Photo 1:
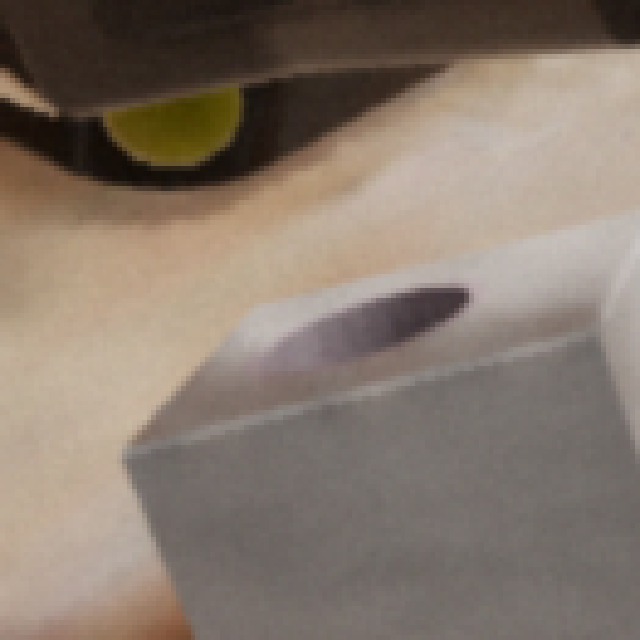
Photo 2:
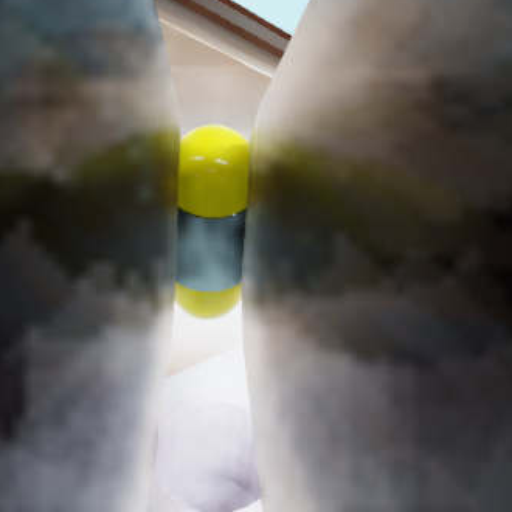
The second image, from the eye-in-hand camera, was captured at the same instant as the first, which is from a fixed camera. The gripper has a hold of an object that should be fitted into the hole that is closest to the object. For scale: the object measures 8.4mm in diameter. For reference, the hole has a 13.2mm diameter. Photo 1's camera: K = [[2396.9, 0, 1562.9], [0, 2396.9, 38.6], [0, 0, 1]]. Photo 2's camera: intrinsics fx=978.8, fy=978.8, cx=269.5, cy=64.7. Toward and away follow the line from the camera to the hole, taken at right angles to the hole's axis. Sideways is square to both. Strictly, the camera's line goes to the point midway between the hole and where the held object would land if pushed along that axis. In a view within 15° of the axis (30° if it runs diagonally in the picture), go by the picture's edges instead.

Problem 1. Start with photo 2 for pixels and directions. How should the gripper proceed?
Move the object 2.3 mm to the right and 7.2 mm toward the viewer. Then slide it straight in.
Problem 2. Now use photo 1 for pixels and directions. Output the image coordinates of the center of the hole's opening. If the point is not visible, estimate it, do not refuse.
[366, 328]
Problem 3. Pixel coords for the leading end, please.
[196, 161]
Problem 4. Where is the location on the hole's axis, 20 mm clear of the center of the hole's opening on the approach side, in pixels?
[262, 45]
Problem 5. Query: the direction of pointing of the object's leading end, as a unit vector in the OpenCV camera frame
[0.21, 0.93, 0.29]
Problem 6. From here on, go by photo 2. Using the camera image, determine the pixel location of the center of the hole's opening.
[215, 454]
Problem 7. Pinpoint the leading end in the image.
[206, 308]
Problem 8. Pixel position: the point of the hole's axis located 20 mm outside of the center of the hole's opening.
[229, 314]
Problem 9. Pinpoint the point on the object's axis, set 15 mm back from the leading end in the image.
[212, 192]
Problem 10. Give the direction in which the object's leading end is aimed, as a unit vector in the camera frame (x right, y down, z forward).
[-0.07, 0.85, 0.52]
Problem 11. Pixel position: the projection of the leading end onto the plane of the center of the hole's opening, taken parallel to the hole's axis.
[199, 395]
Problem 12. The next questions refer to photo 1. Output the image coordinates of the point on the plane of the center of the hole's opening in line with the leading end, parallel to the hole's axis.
[265, 343]
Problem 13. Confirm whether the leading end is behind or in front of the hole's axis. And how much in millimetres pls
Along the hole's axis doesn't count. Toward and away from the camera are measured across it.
4.7 mm behind
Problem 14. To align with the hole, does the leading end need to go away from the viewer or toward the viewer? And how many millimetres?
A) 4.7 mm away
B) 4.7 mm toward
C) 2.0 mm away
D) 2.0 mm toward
B
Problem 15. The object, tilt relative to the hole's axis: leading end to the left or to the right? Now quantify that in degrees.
1 degree right
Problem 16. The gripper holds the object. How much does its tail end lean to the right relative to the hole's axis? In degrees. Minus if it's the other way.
-1
